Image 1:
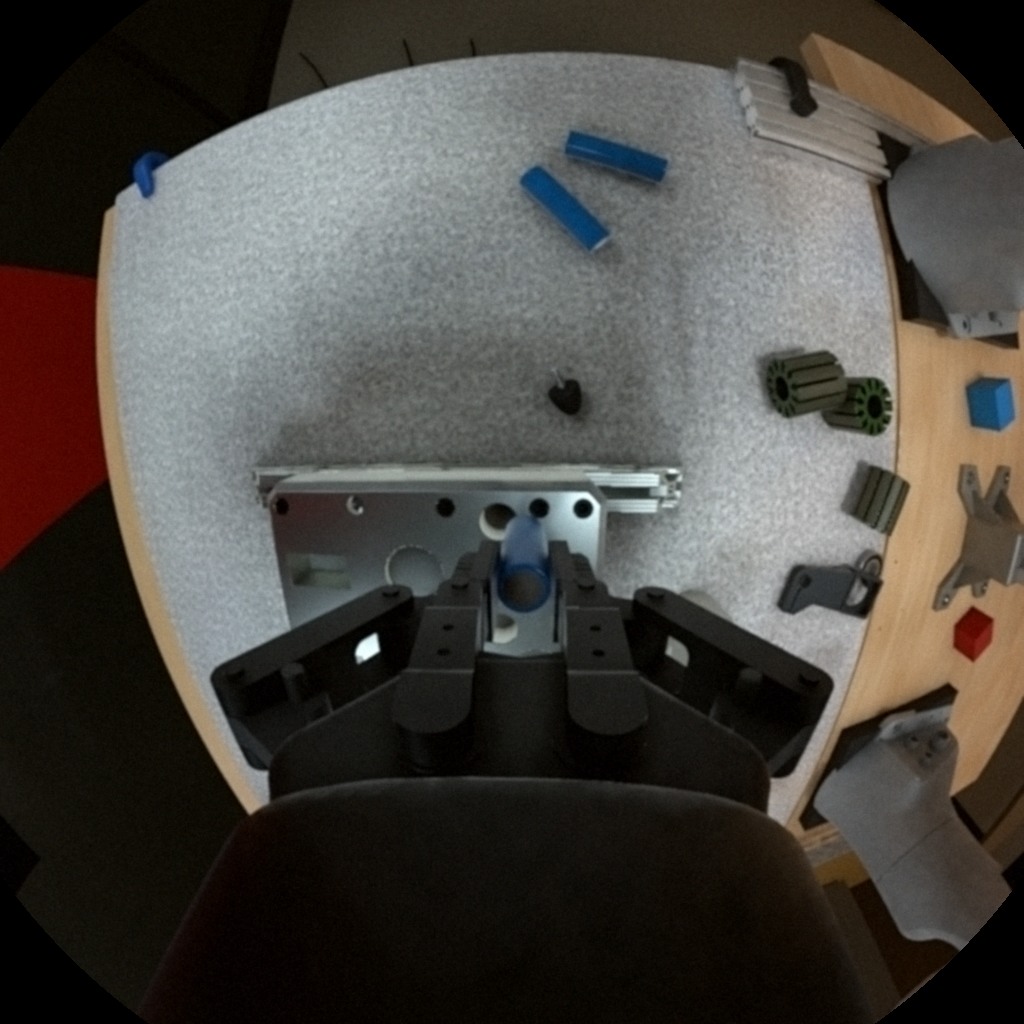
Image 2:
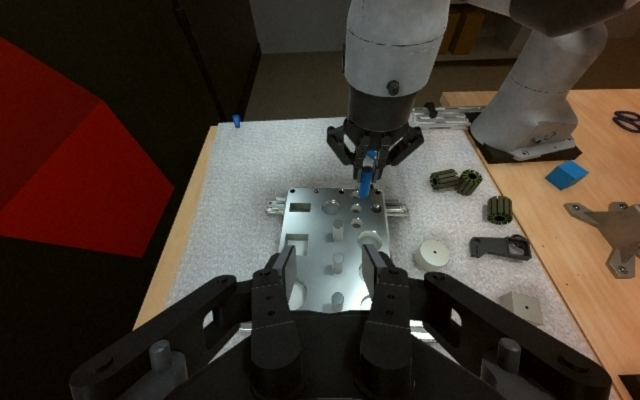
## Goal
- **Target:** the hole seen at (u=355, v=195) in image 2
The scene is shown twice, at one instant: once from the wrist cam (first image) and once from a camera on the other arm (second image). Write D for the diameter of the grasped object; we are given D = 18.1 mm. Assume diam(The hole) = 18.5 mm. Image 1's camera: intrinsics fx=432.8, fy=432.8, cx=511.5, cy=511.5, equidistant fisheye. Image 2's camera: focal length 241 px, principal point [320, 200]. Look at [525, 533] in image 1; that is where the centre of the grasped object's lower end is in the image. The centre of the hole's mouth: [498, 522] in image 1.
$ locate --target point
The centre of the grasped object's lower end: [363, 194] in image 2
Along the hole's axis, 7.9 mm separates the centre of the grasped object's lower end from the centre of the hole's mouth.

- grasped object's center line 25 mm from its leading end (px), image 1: [524, 550]
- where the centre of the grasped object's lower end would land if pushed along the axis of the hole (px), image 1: [525, 528]
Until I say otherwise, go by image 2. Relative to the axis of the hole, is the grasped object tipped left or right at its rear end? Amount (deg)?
left, 0.3 deg
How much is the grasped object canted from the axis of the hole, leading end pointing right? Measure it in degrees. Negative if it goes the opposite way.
+0.3
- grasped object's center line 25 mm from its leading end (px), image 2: [364, 185]
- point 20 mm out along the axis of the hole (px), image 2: [356, 188]
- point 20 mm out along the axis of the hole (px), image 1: [495, 534]
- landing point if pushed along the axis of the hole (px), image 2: [362, 196]
